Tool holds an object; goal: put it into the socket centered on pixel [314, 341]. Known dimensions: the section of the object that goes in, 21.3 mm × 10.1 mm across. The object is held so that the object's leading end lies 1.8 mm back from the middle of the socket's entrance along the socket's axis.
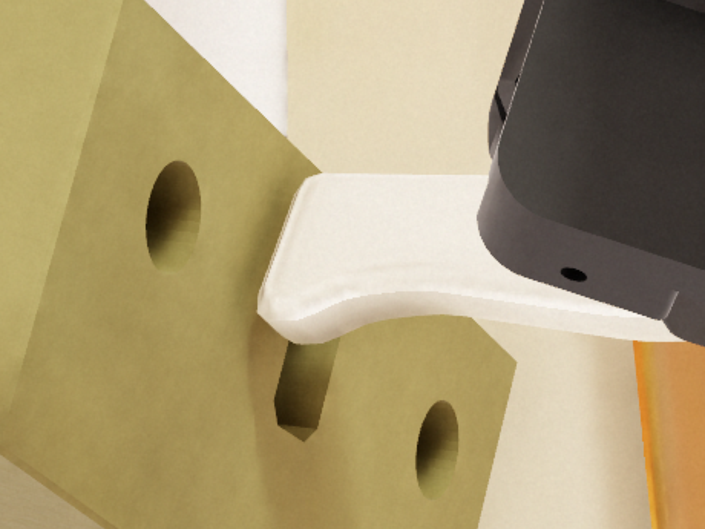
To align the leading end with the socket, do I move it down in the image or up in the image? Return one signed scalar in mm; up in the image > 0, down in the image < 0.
-9.8
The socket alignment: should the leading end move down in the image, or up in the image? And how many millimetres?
9.8 mm down
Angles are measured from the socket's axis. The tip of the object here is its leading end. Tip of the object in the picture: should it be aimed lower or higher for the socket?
higher
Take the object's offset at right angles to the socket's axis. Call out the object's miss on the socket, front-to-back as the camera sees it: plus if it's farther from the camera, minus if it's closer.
-13.2 mm
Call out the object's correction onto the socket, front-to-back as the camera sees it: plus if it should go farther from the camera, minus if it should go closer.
+13.2 mm
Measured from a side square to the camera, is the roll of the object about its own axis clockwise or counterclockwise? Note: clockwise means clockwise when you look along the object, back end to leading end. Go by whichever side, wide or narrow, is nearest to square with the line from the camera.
clockwise
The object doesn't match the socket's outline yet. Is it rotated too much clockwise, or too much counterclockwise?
It's rotated too much clockwise.
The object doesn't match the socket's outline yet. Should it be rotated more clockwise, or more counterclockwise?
It should be rotated more counterclockwise.
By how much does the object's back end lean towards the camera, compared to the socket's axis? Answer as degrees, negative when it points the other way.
6
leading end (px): [288, 256]
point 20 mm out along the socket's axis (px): [463, 358]
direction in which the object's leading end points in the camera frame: [-0.87, -0.02, 0.49]
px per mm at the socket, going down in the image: 8.2
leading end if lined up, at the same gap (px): [327, 343]
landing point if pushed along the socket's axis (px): [274, 255]
